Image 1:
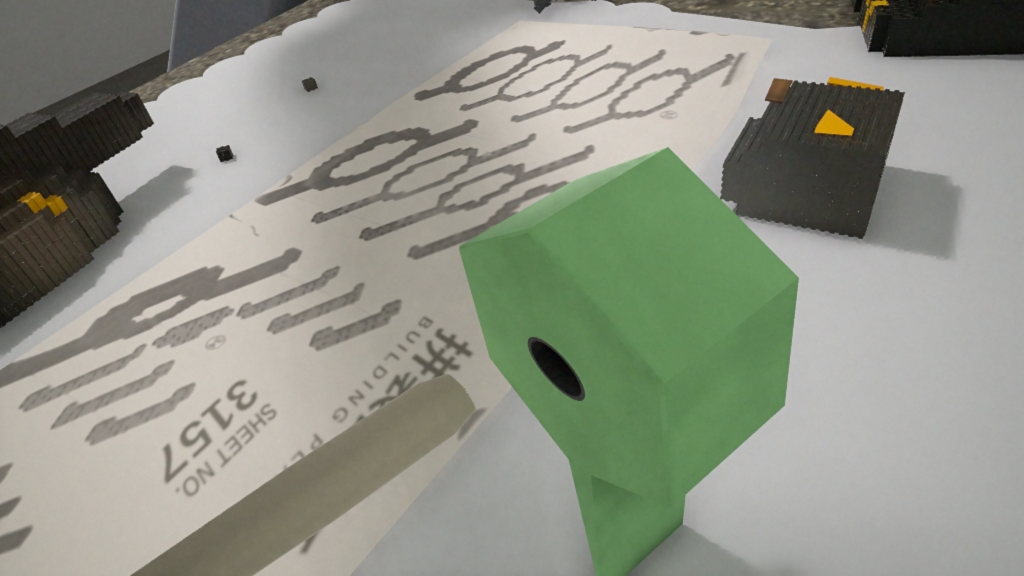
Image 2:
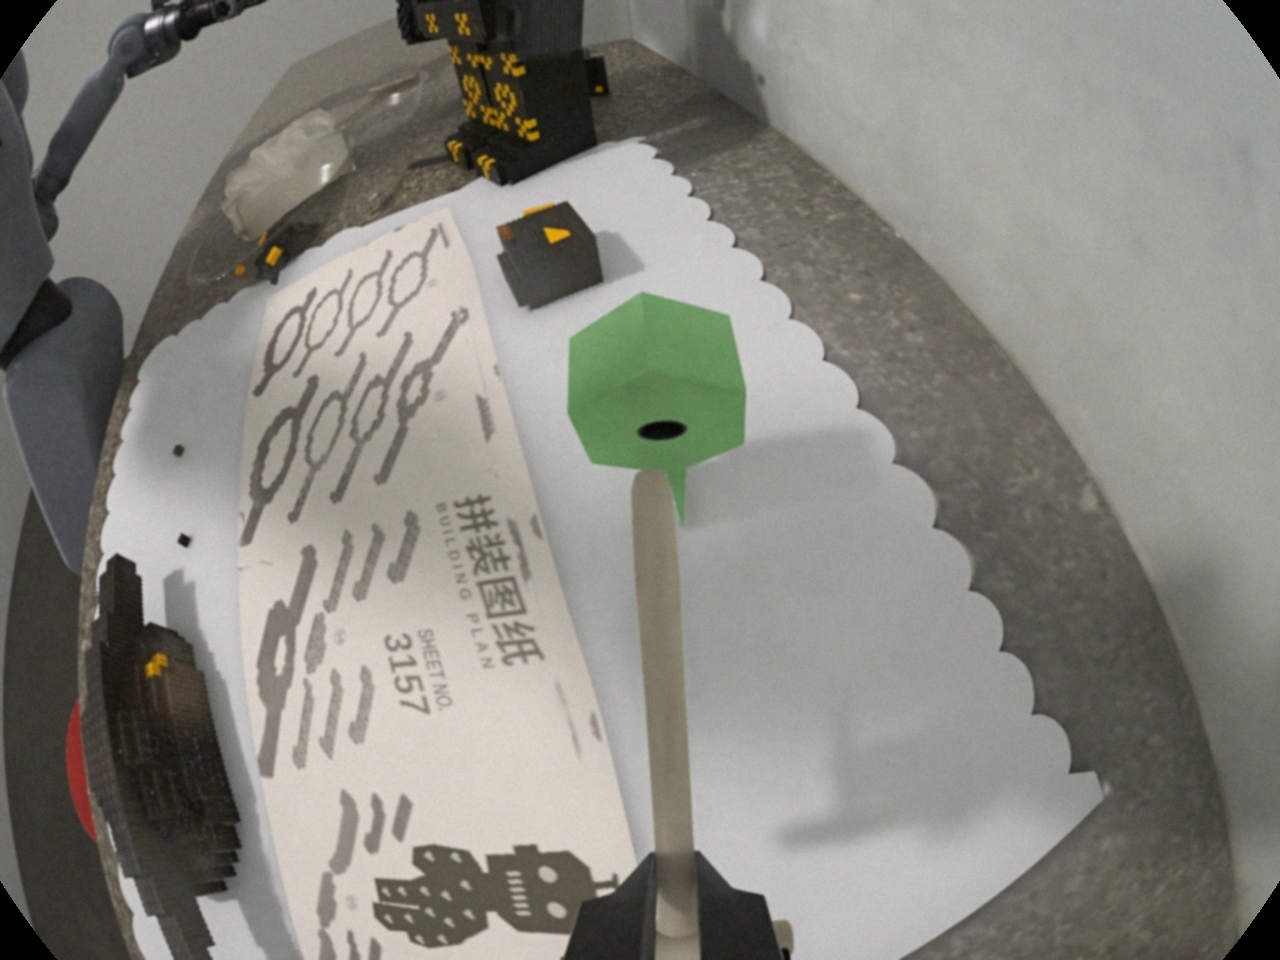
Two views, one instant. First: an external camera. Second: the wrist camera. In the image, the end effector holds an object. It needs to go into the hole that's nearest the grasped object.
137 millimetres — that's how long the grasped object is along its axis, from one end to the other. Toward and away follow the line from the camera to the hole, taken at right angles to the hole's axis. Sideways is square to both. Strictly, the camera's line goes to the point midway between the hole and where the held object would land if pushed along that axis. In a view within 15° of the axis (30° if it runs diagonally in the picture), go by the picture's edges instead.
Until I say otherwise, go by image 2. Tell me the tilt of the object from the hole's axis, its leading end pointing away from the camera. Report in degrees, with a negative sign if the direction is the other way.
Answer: -1
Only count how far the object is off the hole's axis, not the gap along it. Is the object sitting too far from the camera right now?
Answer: No
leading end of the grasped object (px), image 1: (465, 388)
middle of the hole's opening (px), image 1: (555, 368)
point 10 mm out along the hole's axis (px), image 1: (511, 399)
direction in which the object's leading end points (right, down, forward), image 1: [0.78, -0.50, 0.38]
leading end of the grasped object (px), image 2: (649, 471)
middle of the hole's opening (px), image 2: (662, 430)
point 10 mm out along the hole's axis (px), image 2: (664, 459)
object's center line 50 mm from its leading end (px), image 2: (662, 647)
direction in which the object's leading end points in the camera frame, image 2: [-0.05, -0.89, 0.45]
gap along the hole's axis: 0.0156 m
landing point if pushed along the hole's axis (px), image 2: (646, 425)
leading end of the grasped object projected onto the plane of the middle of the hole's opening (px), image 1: (536, 340)
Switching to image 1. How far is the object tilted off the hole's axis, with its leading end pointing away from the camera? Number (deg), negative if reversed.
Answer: -1
